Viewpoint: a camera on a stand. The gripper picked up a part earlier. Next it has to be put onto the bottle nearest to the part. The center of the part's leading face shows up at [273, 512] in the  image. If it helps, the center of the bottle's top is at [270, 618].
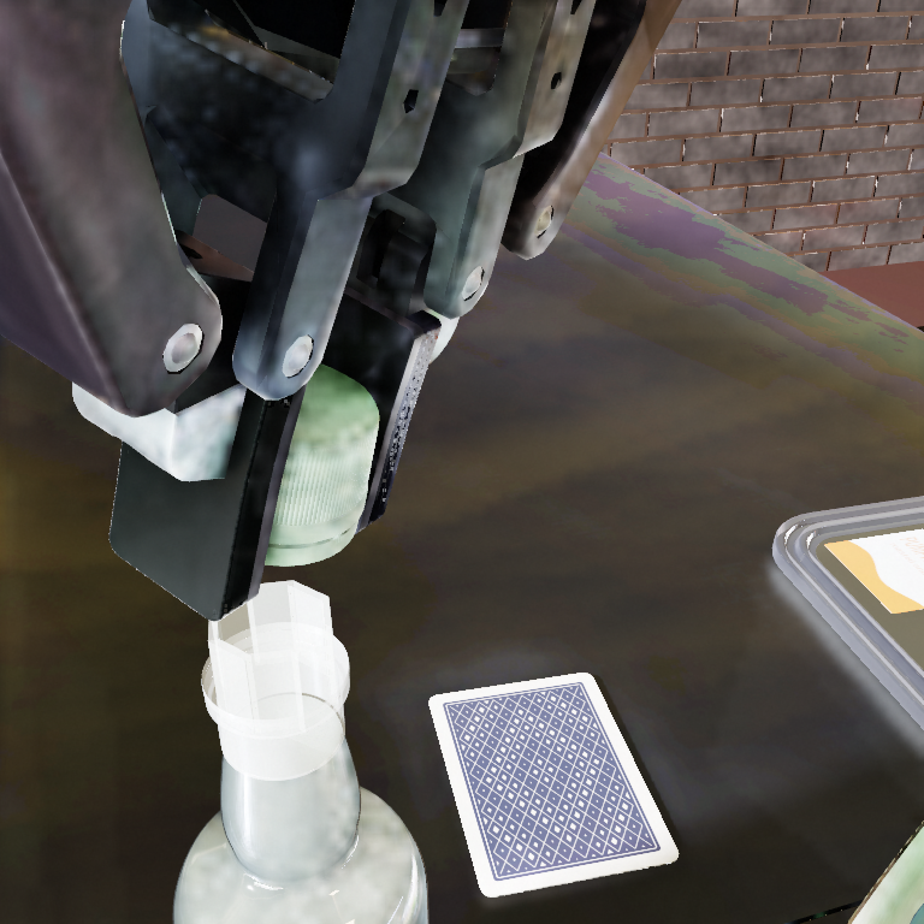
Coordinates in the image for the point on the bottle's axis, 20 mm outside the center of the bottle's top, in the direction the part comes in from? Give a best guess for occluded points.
[257, 513]
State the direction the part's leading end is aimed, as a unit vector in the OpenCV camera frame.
[-0.22, 0.82, 0.53]
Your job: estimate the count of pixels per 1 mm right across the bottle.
6.3
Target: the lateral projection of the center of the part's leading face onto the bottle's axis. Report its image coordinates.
[256, 503]
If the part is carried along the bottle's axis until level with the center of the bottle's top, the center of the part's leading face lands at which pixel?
[285, 628]
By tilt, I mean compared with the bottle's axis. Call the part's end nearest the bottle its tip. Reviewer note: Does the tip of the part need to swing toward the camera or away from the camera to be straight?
The tip needs to swing 5° toward the camera.
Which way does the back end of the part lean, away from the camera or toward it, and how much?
Toward the camera, 5 degrees.
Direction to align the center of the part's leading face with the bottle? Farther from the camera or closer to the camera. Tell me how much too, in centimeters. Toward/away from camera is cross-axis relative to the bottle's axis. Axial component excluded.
Farther, 0.32 cm
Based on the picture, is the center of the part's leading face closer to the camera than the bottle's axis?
Yes
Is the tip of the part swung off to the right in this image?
No.
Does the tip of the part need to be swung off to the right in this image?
Yes.
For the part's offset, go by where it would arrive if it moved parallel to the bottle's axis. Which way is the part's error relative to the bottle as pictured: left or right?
Right
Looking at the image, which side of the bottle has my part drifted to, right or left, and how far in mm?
Right, 2.3 mm
